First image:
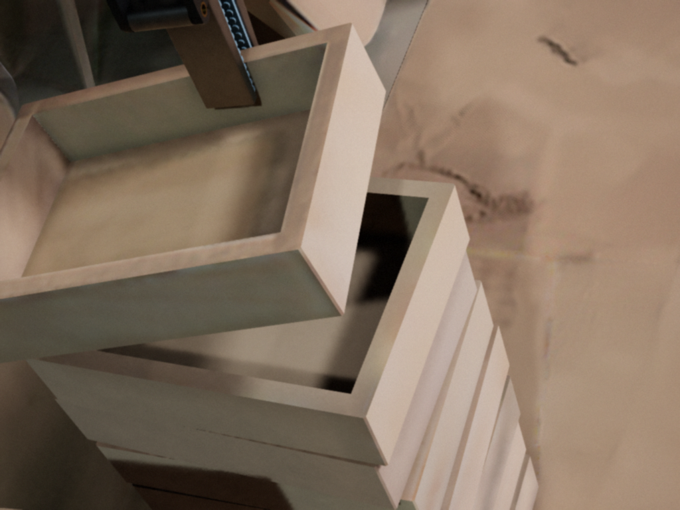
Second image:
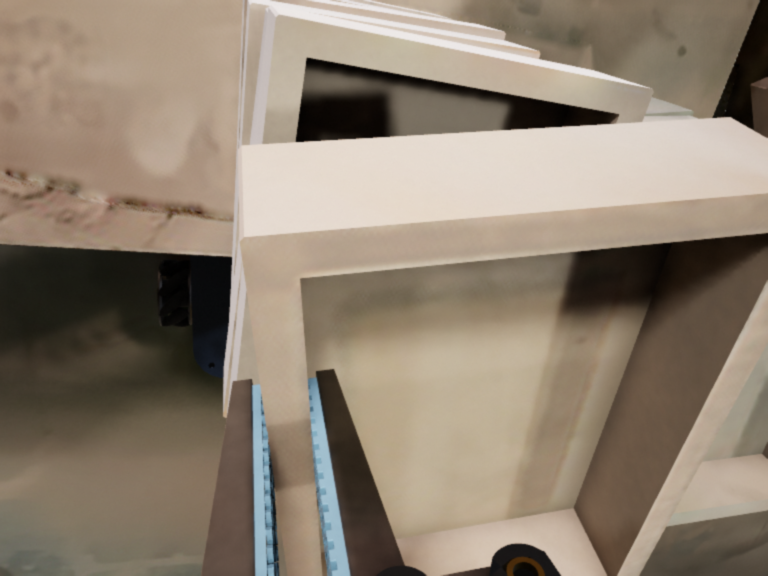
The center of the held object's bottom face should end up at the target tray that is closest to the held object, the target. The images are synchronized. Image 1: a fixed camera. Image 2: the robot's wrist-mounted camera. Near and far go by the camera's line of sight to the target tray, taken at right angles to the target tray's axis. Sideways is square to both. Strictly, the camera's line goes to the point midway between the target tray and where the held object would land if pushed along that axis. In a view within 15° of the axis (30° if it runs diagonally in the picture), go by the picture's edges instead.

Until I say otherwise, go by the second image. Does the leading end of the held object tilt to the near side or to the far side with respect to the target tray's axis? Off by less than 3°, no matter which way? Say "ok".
near side
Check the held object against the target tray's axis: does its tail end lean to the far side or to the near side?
far side
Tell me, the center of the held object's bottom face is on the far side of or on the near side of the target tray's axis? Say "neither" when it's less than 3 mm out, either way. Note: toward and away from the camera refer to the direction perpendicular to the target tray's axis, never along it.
far side
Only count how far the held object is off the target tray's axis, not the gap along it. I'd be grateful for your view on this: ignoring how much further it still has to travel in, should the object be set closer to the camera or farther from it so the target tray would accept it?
closer
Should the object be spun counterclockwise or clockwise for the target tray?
Clockwise
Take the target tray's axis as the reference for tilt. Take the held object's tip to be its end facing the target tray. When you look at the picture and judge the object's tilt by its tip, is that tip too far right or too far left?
The tip is too far right.
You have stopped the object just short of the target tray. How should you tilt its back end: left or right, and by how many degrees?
Right, 5°
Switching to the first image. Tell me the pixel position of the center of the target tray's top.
[238, 270]
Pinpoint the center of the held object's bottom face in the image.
[185, 227]
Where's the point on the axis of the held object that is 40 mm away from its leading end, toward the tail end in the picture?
[139, 165]
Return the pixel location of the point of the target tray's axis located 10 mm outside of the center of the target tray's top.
[231, 257]
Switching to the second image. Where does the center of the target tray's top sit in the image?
[421, 299]
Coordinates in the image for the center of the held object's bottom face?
[465, 381]
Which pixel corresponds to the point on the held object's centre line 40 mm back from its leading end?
[507, 482]
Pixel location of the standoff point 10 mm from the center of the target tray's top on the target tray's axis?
[429, 313]
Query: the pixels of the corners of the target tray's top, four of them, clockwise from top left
[274, 11], [656, 88], [509, 471], [225, 476]
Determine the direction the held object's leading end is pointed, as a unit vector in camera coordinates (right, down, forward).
[-0.20, -0.59, 0.78]
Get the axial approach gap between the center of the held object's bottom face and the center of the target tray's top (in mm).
37.8 mm
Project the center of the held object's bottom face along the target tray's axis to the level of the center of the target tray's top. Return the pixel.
[432, 322]
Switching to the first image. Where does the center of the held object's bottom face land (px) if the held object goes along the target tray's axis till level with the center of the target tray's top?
[214, 279]
